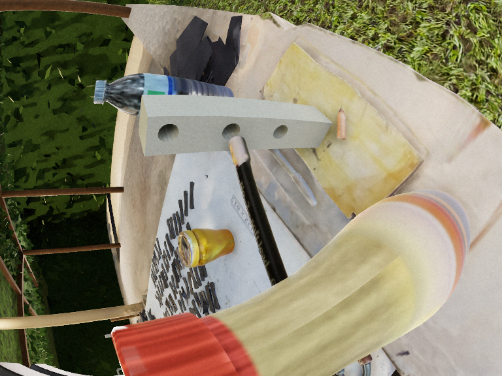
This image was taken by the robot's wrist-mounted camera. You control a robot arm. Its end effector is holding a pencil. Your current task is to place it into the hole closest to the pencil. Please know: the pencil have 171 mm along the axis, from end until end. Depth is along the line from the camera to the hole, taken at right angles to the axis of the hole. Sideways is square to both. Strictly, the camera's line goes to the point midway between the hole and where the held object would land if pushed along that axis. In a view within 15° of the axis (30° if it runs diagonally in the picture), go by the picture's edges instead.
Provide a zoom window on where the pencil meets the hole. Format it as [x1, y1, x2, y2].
[200, 100, 300, 200]
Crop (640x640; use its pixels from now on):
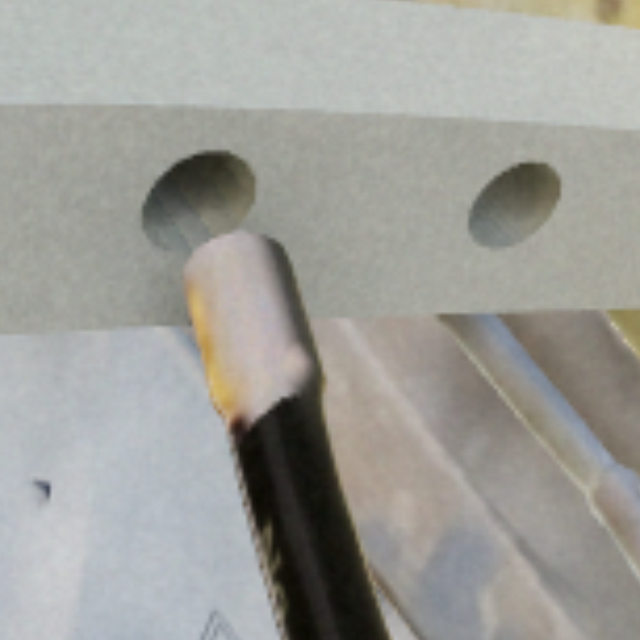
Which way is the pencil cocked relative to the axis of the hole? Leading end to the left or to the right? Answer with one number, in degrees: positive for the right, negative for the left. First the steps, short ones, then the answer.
Leading end at (234, 266)
30 mm back along its center line: (302, 478)
If it were straight, that would be at (362, 452)
The difference has a component of 64.3 px to the left
At about 10.33 px/mm, that's 64.3 / 10.33 = 6.2 mm
Its back end leans asin(6.2 / 30) = 12° that way, so its leading end points to the right
Final answer: 12
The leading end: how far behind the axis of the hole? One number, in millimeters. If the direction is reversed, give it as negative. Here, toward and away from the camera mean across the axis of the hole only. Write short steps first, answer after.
Leading end at (234, 266), hole at (199, 203)
Gap along the axis ≈ 9.4 mm
Pushed straight in, it lands at (199, 217)
Its miss has a component of 11.4 px away from the viewer
Scale that way ≈ 6.36 px/mm
Offset = 11.4 / 6.36 = 1.8 mm
Final answer: 1.8
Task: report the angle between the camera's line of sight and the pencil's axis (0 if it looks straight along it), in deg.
46
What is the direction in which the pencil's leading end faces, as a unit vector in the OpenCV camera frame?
[-0.25, -0.80, 0.55]
